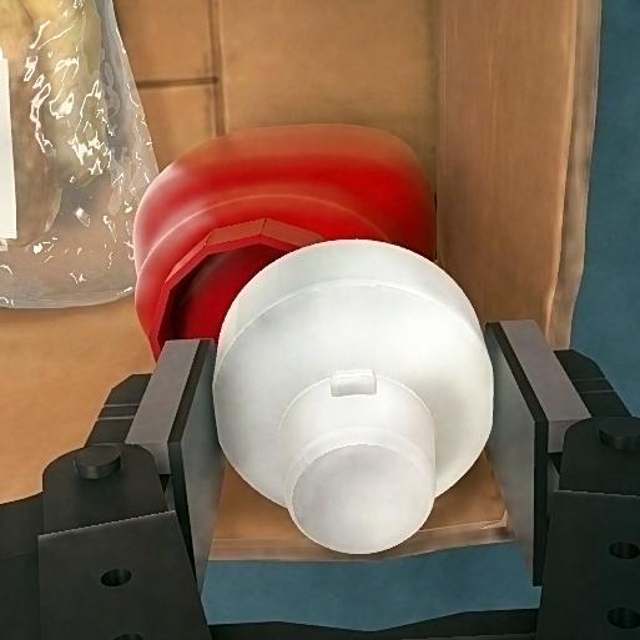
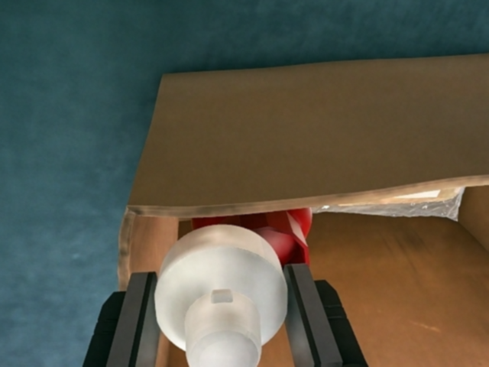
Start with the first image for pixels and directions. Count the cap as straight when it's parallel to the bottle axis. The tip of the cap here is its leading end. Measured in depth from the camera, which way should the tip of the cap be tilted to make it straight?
Away from the camera

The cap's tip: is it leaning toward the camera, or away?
toward

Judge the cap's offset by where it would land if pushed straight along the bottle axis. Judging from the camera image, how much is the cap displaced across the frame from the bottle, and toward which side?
15 mm toward the right

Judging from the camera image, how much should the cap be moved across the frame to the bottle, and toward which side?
15 mm toward the left

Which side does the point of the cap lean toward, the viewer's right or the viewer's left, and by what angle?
The viewer's left, 4°

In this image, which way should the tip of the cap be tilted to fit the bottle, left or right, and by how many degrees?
Right, 4 degrees

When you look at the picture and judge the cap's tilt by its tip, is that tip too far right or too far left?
The tip is too far left.
